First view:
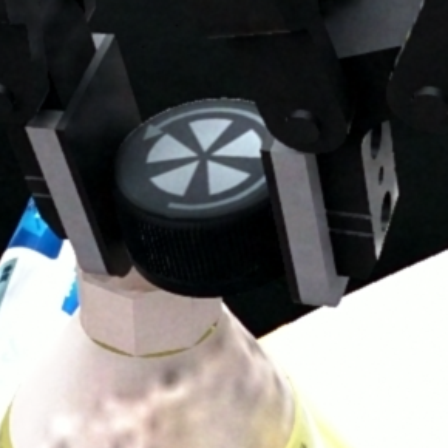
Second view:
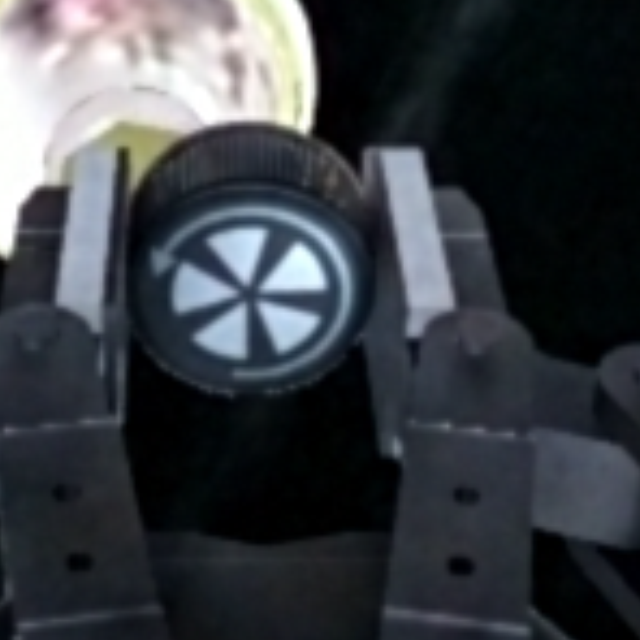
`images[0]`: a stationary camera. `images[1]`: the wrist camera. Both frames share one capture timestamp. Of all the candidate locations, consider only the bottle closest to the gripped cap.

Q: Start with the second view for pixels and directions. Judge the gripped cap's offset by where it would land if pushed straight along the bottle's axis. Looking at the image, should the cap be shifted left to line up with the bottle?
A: Yes

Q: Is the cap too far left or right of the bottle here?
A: right

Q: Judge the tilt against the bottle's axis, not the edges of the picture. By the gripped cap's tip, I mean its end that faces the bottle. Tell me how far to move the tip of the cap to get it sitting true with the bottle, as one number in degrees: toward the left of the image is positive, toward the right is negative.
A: 8°

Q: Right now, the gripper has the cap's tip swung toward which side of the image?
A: Right

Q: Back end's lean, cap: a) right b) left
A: b

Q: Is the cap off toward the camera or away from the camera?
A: away from the camera

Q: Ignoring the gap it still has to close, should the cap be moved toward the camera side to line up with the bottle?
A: Yes

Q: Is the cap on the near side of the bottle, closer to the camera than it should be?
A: No

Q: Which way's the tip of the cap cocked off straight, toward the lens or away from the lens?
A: Toward
